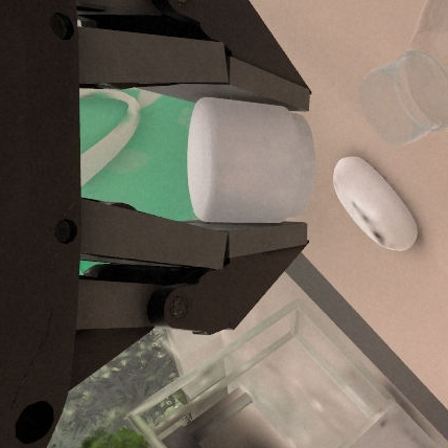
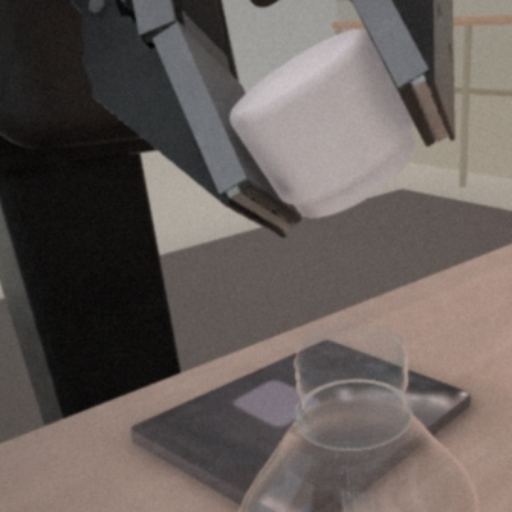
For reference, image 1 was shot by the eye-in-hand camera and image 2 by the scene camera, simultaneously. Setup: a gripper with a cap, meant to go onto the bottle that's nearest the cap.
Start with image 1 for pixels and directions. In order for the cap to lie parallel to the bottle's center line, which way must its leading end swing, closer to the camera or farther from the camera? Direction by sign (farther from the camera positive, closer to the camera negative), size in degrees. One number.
3.9
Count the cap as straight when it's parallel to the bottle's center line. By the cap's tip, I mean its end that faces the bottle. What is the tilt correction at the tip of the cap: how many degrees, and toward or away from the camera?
3.9° away from the camera
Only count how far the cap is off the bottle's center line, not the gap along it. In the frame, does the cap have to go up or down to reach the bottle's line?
It has to go up in the frame.
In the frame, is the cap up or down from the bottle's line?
It's down from the line in the frame.
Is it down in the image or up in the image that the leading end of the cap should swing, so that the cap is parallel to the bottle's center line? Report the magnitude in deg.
up, 29.0°
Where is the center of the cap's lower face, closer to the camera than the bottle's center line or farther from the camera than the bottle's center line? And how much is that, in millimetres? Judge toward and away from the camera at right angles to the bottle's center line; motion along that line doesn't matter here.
closer, 4 mm
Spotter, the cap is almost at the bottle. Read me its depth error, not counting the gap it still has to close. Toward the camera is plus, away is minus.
+4 mm
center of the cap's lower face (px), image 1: (296,165)
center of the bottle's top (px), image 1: (390,107)
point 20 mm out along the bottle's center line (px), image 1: (342,129)
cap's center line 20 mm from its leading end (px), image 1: (218,160)
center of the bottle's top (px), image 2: (351,354)
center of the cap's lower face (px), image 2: (356,176)
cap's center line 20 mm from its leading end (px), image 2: (306,92)
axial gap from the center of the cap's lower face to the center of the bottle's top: 41 mm
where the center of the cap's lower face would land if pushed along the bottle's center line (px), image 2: (363,344)
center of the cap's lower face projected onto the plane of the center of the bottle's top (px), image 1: (401,115)
